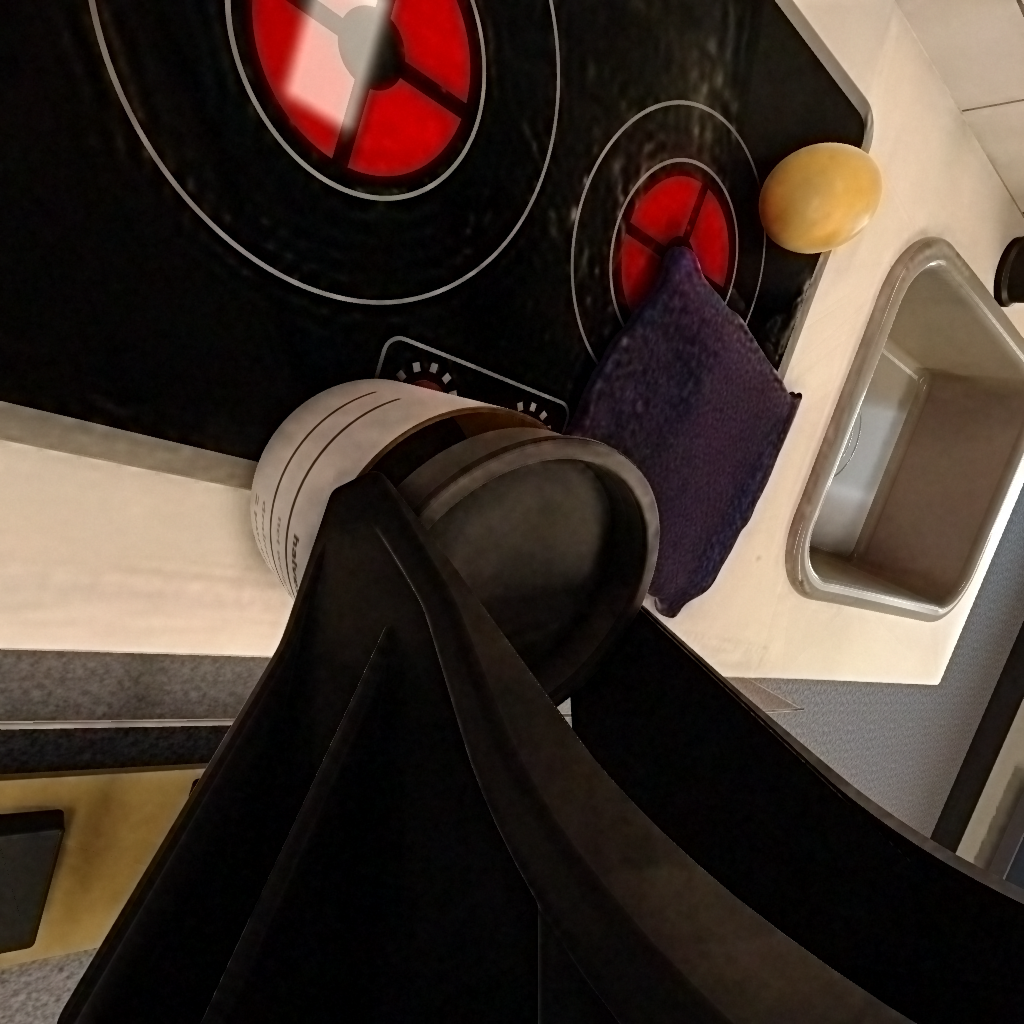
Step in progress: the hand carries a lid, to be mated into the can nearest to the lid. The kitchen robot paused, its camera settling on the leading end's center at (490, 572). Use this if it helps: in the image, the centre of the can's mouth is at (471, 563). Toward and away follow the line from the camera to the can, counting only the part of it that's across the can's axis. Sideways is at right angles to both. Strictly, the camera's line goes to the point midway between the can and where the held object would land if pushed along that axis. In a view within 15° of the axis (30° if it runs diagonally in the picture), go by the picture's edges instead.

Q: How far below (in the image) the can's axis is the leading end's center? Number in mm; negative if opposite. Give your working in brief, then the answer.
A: Leading end at (490, 572), can at (471, 563)
Gap along the axis ≈ 6.4 mm
Pushed straight in, it lands at (473, 561)
Its miss has a component of 2.7 px toward the top of the picture
Scale that way ≈ 4.92 px/mm
Offset = 2.7 / 4.92 = 0.5 mm
So: -0.5
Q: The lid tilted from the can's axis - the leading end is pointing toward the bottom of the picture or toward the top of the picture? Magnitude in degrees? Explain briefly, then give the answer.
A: Leading end at (490, 572)
10 mm back along its center line: (518, 599)
If it were straight, that would be at (519, 591)
The difference has a component of 8.0 px toward the bottom of the picture
At about 5.42 px/mm, that's 8.0 / 5.42 = 1.5 mm
Its rear end leans asin(1.5 / 10) = 9° that way, so its leading end points toward the top of the picture
So: 9° up
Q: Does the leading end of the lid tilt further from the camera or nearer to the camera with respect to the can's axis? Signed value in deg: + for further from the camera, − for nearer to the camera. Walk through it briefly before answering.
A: If it were straight, the lid would be seen about 40° from end-on
It's seen about 46° from end-on
Its rear end leans 46 - 40 = 6° further from the camera, so its leading end points nearer to the camera
So: -6
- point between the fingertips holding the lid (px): (491, 538)
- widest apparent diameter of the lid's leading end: 314 px
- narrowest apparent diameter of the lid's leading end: 219 px
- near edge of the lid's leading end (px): (380, 503)
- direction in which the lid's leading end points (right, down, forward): [-0.53, -0.44, 0.72]
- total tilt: 10°
